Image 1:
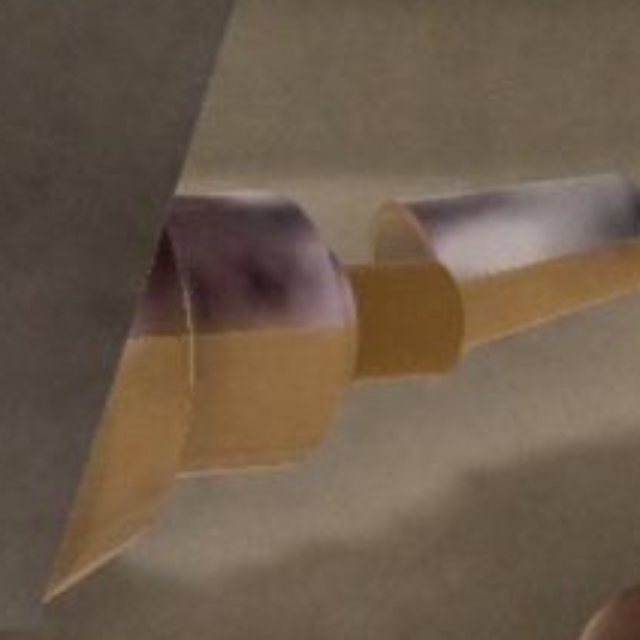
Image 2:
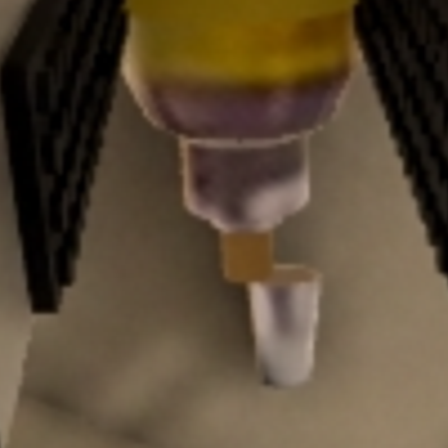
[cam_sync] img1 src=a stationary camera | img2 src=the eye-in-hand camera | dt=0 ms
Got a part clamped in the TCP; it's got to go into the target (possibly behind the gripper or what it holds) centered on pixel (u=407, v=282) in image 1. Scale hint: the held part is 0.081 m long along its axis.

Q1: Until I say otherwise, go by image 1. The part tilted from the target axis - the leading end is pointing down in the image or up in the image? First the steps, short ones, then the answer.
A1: Leading end at (434, 317)
20 mm back along its center line: (157, 338)
If it were straight, that would be at (151, 385)
The difference has a component of 44.3 px up in the image
At about 16.07 px/mm, that's 44.3 / 16.07 = 2.8 mm
Its rear end leans asin(2.8 / 20) = 8° that way, so its leading end points down in the image
Final answer: down
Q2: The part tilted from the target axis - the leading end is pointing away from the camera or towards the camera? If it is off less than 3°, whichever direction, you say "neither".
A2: away
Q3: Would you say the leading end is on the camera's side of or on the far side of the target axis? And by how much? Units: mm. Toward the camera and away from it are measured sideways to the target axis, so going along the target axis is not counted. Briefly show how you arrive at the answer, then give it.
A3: Image 1: leading end at (434, 317), target at (407, 282)
Image 2: leading end at (248, 271), target at (283, 276)
Let g be the gap along the axis, d the offset away from image 1's camera, and s the offset downward in image 1
s ≈ 2.6 mm
In image 1 it looks -1.1 mm out along the axis: 0.91 g + 0.42 d = -1.1
In image 2 it looks -5.1 mm across the axis (right is positive): 0.83 d - 0.56 s = -5.1
Solving: g = 0.8 mm, d = -4.4 mm
Final answer: 4.4 mm to the camera's side
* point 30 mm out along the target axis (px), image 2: (281, 72)
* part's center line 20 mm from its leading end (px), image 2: (244, 143)
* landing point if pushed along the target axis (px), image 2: (248, 277)
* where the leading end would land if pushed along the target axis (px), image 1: (445, 315)
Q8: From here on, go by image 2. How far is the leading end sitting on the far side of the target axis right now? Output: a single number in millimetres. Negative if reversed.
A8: -0.2
